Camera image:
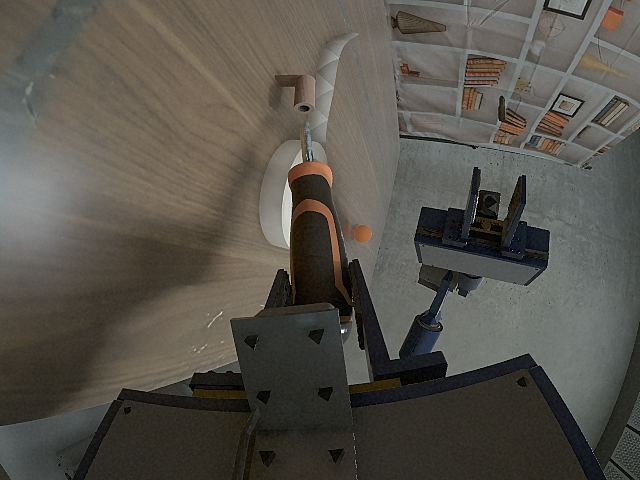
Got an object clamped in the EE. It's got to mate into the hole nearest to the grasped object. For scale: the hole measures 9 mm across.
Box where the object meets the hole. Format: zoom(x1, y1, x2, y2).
zoom(250, 80, 350, 180)
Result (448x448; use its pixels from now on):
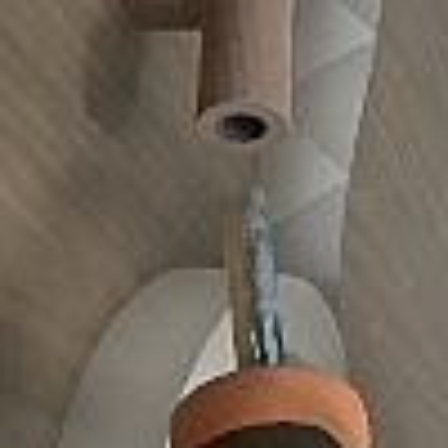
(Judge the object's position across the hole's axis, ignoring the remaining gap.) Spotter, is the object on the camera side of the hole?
No
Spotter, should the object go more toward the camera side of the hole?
Yes
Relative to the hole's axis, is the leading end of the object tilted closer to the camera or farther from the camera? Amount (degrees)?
Farther, 11.7 deg
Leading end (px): (243, 201)
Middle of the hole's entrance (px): (242, 128)
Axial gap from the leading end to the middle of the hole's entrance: 12 mm
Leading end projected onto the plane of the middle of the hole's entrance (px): (245, 147)
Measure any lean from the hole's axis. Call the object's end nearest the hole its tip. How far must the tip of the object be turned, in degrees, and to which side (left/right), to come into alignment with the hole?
5.8 degrees, right
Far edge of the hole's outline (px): (241, 141)
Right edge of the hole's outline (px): (266, 128)
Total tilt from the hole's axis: 13.1 deg
